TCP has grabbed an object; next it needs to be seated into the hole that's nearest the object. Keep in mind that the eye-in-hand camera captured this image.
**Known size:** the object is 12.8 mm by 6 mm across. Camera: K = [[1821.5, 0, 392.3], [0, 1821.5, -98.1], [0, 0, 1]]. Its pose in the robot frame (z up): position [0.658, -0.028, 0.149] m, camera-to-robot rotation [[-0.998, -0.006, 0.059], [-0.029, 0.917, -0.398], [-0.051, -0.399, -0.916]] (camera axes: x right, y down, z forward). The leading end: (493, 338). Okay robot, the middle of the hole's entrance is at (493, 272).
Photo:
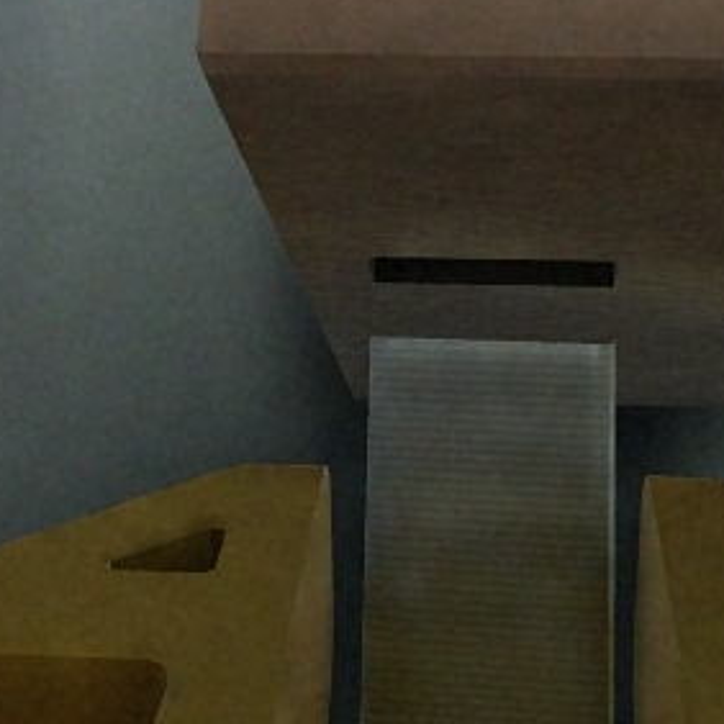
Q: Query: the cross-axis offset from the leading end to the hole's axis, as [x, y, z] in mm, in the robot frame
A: [0.0, 0.0, 0.5]
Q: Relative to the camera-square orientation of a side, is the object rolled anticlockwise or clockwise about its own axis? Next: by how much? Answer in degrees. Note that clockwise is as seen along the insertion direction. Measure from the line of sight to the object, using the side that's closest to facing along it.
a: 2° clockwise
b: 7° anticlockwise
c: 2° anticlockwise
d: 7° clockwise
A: b
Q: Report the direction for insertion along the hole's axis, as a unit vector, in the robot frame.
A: [0.00, -1.00, 0.00]
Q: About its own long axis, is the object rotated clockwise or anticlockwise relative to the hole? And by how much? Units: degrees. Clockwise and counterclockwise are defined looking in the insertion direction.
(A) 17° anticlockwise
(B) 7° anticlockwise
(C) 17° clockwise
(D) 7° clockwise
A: B
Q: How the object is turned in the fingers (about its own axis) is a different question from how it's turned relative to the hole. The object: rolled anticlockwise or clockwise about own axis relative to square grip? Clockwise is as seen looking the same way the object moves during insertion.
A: Anticlockwise
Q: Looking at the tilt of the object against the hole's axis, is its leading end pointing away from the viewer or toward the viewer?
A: Toward
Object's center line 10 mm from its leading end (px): (491, 531)
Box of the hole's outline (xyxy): [366, 256, 621, 287]
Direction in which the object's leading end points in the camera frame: [0.03, -0.98, 0.20]
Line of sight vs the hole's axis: 78°
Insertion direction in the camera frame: [0.03, -0.92, 0.40]
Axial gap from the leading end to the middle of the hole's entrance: 3.5 mm
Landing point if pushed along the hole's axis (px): (494, 274)
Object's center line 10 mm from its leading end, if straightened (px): (492, 532)
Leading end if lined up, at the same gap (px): (493, 337)
